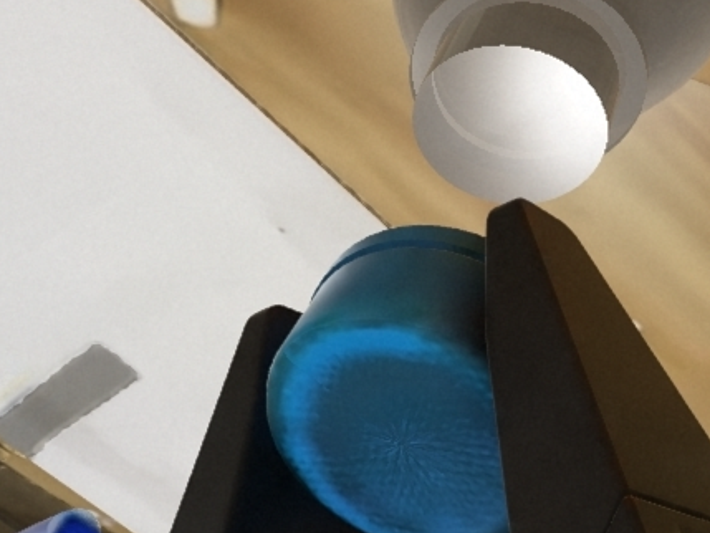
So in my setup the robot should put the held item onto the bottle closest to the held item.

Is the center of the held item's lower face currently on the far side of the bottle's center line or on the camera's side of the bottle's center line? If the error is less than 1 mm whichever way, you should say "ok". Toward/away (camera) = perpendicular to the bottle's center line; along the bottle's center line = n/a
far side
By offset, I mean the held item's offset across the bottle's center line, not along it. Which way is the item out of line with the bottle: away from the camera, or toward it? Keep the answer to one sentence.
It is out of line away from the camera.
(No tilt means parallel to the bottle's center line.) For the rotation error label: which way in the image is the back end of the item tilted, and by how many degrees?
Left, 7°
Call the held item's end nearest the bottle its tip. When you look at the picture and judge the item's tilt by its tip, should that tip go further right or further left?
The tip should go further left.
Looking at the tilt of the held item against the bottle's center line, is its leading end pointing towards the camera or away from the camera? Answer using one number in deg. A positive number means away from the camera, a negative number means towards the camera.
9
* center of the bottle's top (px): (507, 129)
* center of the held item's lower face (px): (448, 348)
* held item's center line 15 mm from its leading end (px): (406, 436)
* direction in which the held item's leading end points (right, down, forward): [0.33, -0.49, 0.81]
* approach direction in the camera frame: [0.24, -0.65, 0.72]
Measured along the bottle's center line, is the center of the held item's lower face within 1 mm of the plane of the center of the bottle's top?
no
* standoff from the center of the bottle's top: 0.036 m
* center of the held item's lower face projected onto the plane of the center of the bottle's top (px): (498, 154)
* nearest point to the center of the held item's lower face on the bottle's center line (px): (457, 323)
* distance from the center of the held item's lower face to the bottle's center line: 0.004 m
